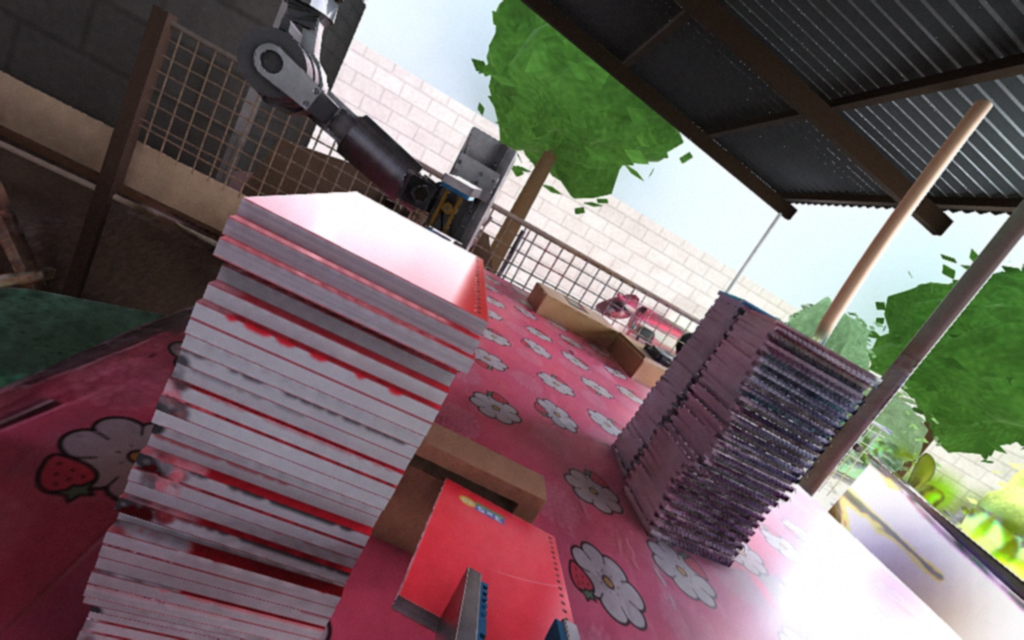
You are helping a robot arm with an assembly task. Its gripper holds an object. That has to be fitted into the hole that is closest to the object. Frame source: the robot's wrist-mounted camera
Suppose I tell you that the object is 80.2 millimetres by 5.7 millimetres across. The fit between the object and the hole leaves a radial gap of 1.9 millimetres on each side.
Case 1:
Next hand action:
Tilt the object's back end 15.2° away from the camera, pivoting on its leading end. Move the object 26.0 mm left and 5.1 mm toward the camera. Then guide it straight in.
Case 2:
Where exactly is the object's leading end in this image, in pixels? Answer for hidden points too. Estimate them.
(498, 511)
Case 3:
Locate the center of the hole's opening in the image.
(462, 483)
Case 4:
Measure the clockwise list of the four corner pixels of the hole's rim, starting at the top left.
(410, 451), (518, 503), (512, 514), (403, 462)
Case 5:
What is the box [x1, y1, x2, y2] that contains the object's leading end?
[442, 477, 554, 544]
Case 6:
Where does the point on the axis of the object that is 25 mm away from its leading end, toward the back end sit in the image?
(497, 528)
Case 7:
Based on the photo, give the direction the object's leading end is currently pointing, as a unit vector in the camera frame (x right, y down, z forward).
[-0.01, 0.02, 1.00]
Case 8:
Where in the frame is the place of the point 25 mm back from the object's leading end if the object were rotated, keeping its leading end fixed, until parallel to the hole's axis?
(497, 538)
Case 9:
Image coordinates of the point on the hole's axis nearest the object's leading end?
(459, 500)
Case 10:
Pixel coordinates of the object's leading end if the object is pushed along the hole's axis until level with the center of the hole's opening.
(499, 493)
